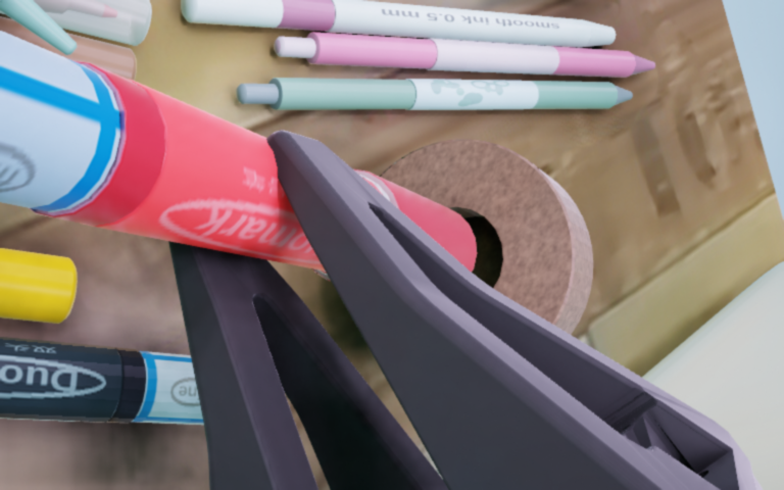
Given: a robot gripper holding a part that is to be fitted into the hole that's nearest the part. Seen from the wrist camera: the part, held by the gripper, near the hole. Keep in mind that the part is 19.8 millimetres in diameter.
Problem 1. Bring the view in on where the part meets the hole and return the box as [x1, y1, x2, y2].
[350, 130, 610, 390]
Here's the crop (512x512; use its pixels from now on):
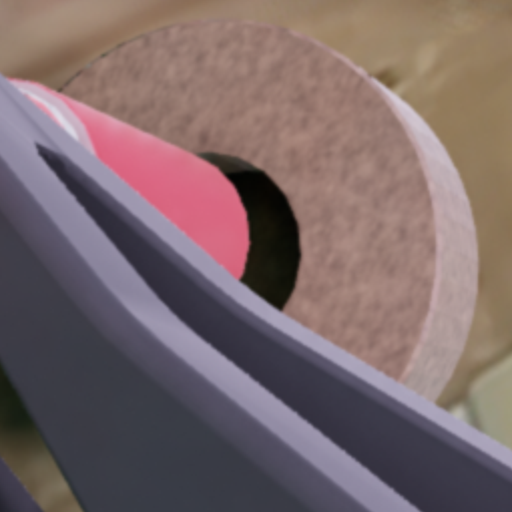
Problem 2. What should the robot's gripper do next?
Shift the part 3.7 mm farther from the camera. Then push it straight in.
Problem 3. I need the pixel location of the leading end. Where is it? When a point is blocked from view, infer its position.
(164, 241)
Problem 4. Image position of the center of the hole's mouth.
(202, 253)
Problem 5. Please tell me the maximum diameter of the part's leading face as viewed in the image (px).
181 px
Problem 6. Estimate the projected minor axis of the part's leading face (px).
168 px
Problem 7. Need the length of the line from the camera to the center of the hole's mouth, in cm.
22.2 cm
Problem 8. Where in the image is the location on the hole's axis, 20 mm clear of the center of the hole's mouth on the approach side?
(141, 235)
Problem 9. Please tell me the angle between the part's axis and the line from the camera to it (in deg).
21°
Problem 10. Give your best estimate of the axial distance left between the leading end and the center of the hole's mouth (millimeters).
22.1 mm
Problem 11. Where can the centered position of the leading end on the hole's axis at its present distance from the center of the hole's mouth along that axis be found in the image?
(134, 232)
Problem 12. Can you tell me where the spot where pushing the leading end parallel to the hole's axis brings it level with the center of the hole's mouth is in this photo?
(229, 261)
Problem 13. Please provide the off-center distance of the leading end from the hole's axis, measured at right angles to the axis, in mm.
3.7 mm
